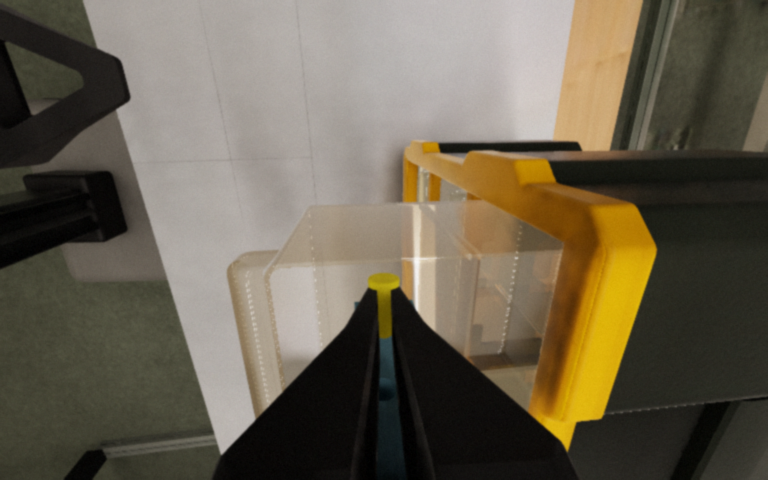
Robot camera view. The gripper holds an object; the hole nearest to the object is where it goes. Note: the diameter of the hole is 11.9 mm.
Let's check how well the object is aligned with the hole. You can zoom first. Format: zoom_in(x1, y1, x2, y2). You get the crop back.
zoom_in(260, 220, 470, 430)
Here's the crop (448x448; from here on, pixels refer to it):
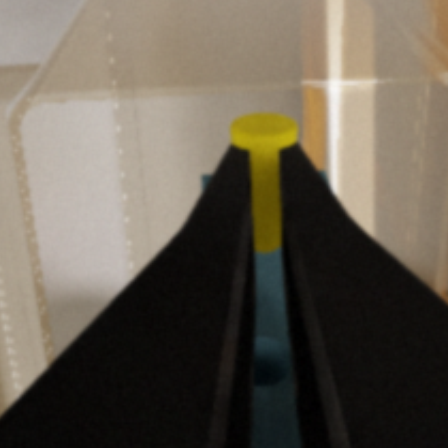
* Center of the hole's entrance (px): (261, 360)
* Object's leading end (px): (263, 248)
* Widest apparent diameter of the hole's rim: 61 px
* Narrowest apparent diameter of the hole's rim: 50 px
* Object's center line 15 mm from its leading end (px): (263, 172)
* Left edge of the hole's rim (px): (230, 359)
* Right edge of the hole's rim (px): (292, 361)
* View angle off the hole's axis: 43.7°
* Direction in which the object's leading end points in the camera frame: [0.00, 0.97, 0.24]
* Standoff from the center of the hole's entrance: 25.6 mm
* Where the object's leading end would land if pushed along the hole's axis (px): (261, 358)
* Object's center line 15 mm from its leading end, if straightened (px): (265, 176)
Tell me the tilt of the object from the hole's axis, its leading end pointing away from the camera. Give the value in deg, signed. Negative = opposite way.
-6.1
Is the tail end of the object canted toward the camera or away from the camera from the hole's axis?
Away
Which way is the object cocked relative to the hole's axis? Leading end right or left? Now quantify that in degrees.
1.3° right
